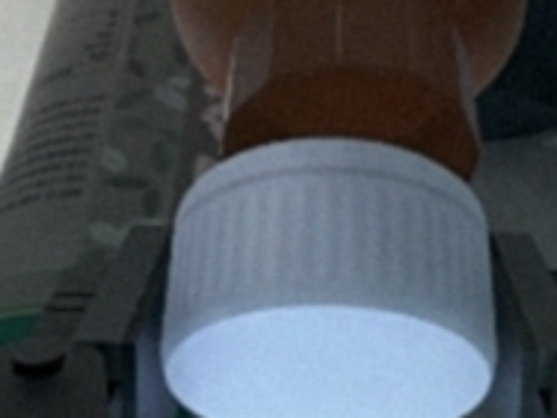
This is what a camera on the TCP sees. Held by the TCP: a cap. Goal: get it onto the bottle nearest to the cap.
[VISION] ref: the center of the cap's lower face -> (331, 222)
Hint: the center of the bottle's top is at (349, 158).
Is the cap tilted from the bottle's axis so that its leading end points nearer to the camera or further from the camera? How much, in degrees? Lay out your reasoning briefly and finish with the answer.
If it were straight, the cap would be seen about 49° from end-on
It's seen about 59° from end-on
Its tail end leans 59 - 49 = 10° further from the camera, so its leading end points nearer to the camera
Final answer: Nearer, 10 degrees
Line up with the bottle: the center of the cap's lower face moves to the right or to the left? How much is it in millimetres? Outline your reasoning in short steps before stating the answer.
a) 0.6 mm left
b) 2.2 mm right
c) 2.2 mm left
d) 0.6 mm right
Leading end at (331, 222), bottle at (349, 158)
Gap along the axis ≈ 5.7 mm
Pushed straight on, it lands at (331, 188)
Its miss has a component of 17.2 px to the left
Scale that way ≈ 7.8 px/mm
Offset = 17.2 / 7.8 = 2.2 mm
Final answer: b
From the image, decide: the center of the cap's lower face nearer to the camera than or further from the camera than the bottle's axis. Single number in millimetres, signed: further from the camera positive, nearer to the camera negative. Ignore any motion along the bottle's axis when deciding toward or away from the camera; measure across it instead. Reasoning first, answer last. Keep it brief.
Leading end at (331, 222), bottle at (349, 158)
Gap along the axis ≈ 5.7 mm
Pushed straight on, it lands at (331, 188)
Its miss has a component of 29.8 px further from the camera
Scale that way ≈ 5.44 px/mm
Offset = 29.8 / 5.44 = 5.5 mm
Final answer: 5.5
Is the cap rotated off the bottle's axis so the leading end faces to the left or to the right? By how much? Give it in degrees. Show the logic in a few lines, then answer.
Leading end at (331, 222)
20 mm back along its center line: (328, 375)
If it were straight, that would be at (329, 359)
The difference has a component of 1.5 px to the left
At about 8.84 px/mm, that's 1.5 / 8.84 = 0.2 mm
Its tail end leans asin(0.2 / 20) = 1° that way, so its leading end points to the right
Final answer: Right, 1 degree
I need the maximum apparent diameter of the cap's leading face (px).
307 px
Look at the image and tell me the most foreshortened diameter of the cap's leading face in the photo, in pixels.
163 px
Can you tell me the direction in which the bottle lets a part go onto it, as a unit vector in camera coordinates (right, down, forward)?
[0.01, -0.61, 0.79]
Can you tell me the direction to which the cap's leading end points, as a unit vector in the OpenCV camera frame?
[0.01, -0.74, 0.67]
